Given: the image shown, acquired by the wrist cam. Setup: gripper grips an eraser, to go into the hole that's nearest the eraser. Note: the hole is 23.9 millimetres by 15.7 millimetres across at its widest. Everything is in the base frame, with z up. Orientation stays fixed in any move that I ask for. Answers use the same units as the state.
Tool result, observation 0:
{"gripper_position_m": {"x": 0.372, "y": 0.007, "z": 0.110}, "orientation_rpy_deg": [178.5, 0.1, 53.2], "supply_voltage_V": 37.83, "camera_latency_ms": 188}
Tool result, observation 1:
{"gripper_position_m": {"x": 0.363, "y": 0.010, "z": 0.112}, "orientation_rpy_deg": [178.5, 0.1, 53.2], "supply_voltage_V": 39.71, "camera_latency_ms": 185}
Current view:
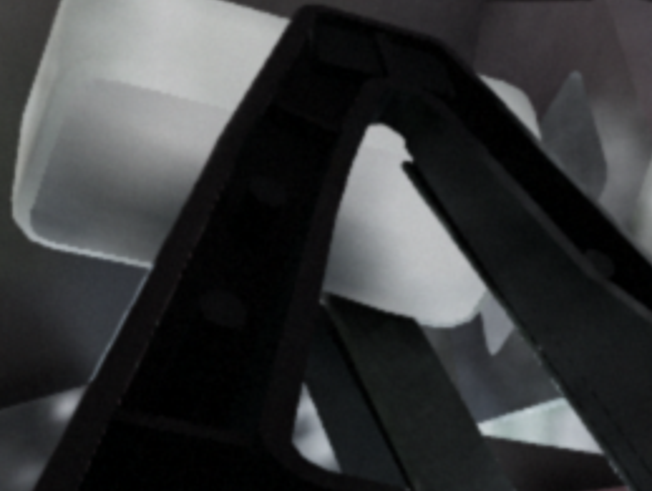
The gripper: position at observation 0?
{"x": 0.372, "y": 0.007, "z": 0.110}
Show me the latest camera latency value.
185 ms
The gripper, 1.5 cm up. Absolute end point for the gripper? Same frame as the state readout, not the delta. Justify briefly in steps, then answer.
Now at {"x": 0.363, "y": 0.010, "z": 0.112}
Move by {"x": 0.000, "y": 0.000, "z": 0.015}
x: 0.363 + 0.000 = 0.363
y: 0.010 + 0.000 = 0.010
z: 0.112 + 0.015 = 0.127
Final answer: {"x": 0.363, "y": 0.010, "z": 0.127}
